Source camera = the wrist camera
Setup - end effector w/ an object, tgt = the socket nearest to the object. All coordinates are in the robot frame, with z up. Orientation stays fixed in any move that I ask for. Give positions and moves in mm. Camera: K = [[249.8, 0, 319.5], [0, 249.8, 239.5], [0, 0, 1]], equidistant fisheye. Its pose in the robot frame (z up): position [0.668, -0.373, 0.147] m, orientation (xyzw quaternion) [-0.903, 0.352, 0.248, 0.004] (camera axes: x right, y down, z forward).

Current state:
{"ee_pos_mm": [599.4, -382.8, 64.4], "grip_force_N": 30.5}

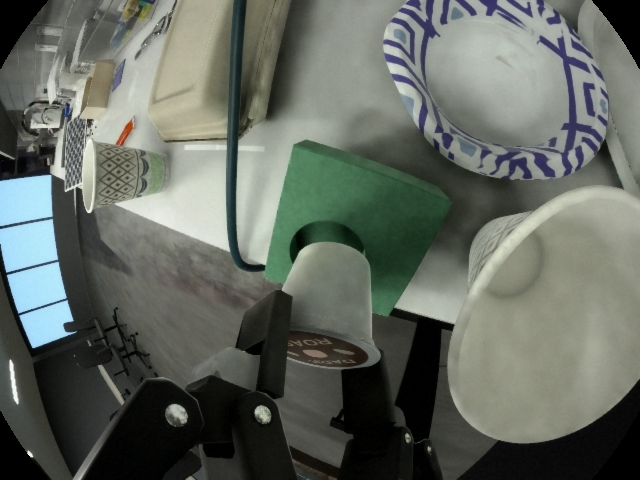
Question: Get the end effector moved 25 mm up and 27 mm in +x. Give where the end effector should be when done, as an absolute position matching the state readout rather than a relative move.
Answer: [626.4, -382.8, 89.4]
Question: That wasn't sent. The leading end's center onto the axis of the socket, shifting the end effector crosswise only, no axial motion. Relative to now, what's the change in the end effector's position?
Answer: [-5.7, 1.8, 0.8]
